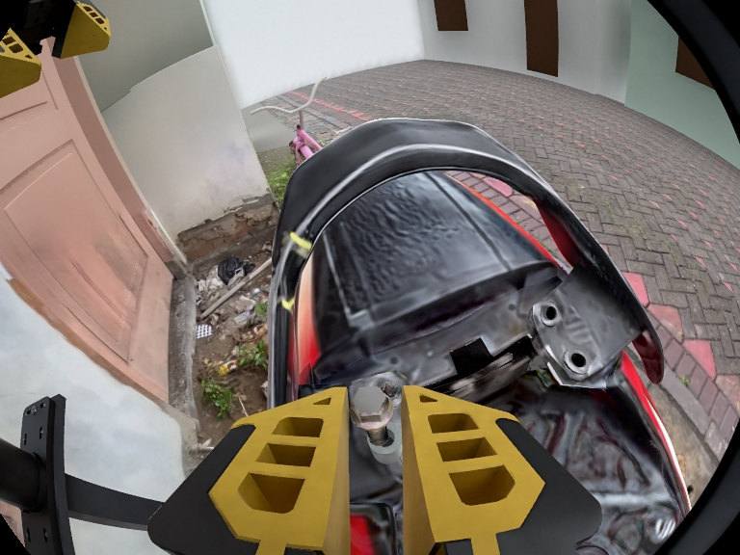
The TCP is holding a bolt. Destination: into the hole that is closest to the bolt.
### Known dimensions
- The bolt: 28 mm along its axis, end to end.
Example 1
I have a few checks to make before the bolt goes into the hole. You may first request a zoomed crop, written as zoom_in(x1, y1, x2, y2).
zoom_in(340, 380, 450, 490)
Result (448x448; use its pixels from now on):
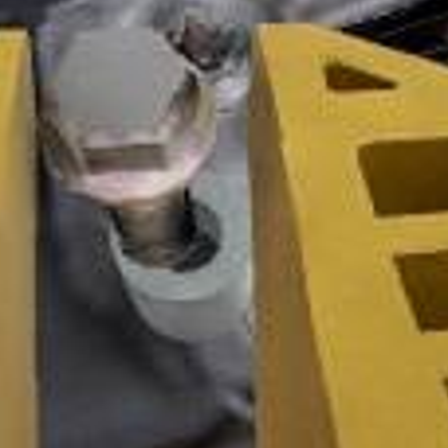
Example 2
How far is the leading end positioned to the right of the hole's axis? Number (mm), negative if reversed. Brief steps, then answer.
Leading end at (158, 237), hole at (182, 233)
Gap along the axis ≈ 20.4 mm
Pushed straight in, it lands at (169, 277)
Its miss has a component of 14.1 px to the left
Scale that way ≈ 9.71 px/mm
Offset = 14.1 / 9.71 = 1.5 mm
Answer: -1.5
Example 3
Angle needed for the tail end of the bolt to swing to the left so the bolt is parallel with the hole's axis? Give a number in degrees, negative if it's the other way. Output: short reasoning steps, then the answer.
Leading end at (158, 237)
20 mm back along its center line: (133, 133)
If it were straight, that would be at (142, 181)
The difference has a component of 9.9 px to the left
At about 13.5 px/mm, that's 9.9 / 13.5 = 0.7 mm
Its tail end leans asin(0.7 / 20) = 2° that way, so its leading end points to the right
Answer: -2
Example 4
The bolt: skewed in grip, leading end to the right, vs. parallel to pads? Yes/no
Yes
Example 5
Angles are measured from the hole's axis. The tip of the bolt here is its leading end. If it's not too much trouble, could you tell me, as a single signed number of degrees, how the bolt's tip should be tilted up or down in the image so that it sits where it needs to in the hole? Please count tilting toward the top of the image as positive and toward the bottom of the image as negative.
+12°
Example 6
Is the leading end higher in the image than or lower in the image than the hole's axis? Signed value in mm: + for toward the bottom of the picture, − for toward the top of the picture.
4.9
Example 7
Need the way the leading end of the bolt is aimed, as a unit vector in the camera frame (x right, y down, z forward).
[0.12, 0.81, 0.58]
